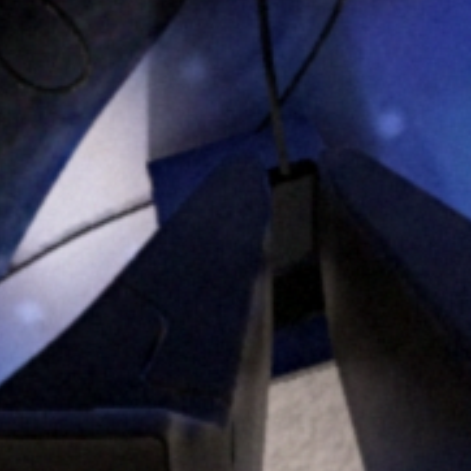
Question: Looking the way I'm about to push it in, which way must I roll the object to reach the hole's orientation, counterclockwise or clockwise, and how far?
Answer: Clockwise, 18°.
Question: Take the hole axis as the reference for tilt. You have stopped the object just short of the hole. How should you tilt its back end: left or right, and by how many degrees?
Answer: Left, 13°
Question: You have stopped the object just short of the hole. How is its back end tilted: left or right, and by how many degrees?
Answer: Right, 13°
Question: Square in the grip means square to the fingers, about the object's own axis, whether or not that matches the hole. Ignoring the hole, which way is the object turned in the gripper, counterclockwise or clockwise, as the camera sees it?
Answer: It's turned counterclockwise in the gripper.
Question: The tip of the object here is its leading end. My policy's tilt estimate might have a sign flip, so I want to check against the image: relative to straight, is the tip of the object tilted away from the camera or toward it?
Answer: The tip is tilted away from the camera.
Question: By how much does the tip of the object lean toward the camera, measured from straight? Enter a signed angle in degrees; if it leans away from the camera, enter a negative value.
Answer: -4°
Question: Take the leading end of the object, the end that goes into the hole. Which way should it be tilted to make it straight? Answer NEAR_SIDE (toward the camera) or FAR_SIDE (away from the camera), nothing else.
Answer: NEAR_SIDE
